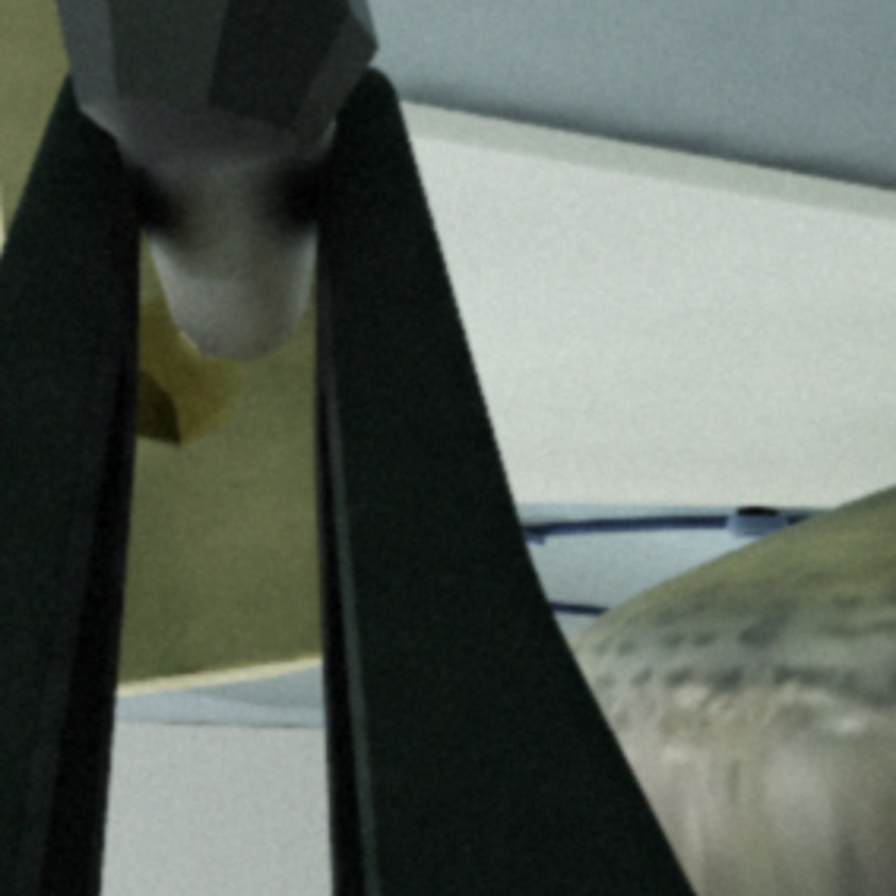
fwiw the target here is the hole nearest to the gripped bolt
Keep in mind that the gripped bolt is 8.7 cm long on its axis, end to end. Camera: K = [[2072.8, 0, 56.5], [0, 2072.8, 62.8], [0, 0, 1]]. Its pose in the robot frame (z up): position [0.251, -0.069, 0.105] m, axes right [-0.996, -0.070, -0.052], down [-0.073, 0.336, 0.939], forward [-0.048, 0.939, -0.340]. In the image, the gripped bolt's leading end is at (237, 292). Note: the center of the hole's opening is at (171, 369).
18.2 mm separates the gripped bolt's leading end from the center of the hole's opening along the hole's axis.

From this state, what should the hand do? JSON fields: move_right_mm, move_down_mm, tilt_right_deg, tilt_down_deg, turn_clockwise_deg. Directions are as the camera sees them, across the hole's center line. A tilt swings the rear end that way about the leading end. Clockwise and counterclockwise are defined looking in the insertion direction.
{"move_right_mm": -1.9, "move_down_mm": 2.7, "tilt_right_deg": 13, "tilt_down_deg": -5, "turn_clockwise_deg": 0}
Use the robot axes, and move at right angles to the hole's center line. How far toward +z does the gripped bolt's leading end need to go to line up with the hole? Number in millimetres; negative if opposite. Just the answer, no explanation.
3
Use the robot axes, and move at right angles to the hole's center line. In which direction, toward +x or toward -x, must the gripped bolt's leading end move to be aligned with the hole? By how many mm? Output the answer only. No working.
+x, 2 mm
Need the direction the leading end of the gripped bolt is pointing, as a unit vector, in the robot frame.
[-0.16, 0.98, -0.10]
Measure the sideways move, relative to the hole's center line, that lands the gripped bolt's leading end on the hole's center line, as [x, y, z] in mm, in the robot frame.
[1.8, -0.1, 2.8]
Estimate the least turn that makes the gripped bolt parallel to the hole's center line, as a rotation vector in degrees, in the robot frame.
[6, 0, -13]
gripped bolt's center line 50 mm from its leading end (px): (225, 162)
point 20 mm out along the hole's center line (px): (219, 320)
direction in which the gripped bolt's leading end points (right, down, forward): [0.10, 0.25, 0.96]
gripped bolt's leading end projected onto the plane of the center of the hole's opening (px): (192, 339)
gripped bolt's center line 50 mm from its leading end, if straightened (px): (425, 91)
